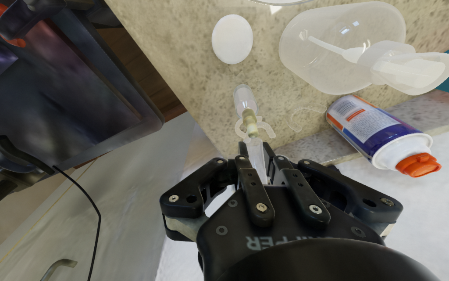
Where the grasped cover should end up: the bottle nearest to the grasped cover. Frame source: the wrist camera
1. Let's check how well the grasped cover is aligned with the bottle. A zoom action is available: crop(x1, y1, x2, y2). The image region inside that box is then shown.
crop(210, 110, 310, 210)
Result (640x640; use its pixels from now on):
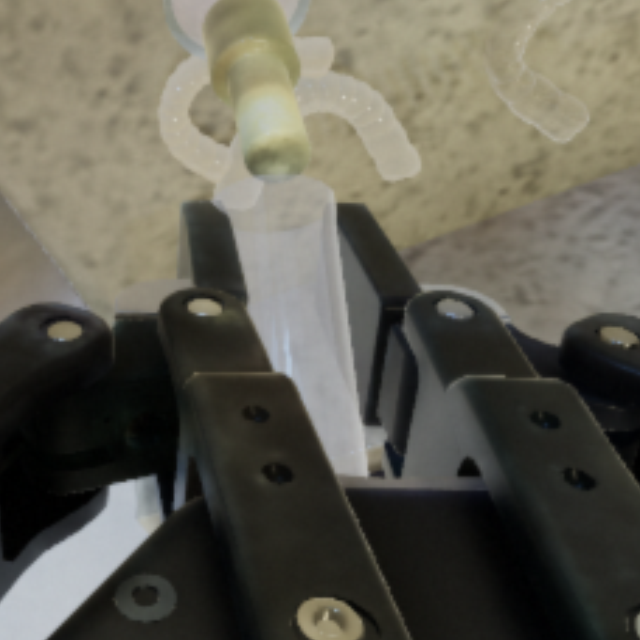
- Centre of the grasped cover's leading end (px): [271, 204]
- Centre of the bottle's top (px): [278, 159]
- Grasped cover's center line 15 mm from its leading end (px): [279, 284]
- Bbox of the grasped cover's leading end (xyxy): [210, 173, 334, 232]
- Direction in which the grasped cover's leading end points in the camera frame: [0.01, -0.87, 0.50]
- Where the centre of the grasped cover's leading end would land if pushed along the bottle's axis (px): [264, 172]

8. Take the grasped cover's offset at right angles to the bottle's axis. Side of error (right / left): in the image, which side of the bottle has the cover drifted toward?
Left

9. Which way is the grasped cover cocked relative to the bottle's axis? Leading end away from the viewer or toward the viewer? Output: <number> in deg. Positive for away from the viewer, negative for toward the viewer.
-20.6

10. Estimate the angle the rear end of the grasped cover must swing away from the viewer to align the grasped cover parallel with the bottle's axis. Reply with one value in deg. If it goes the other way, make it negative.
-20.6

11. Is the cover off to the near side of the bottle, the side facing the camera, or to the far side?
far

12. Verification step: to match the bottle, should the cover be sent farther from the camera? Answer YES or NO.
NO

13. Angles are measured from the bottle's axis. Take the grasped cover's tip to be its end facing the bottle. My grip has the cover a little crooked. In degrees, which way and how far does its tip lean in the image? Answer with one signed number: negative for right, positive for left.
-7.0°
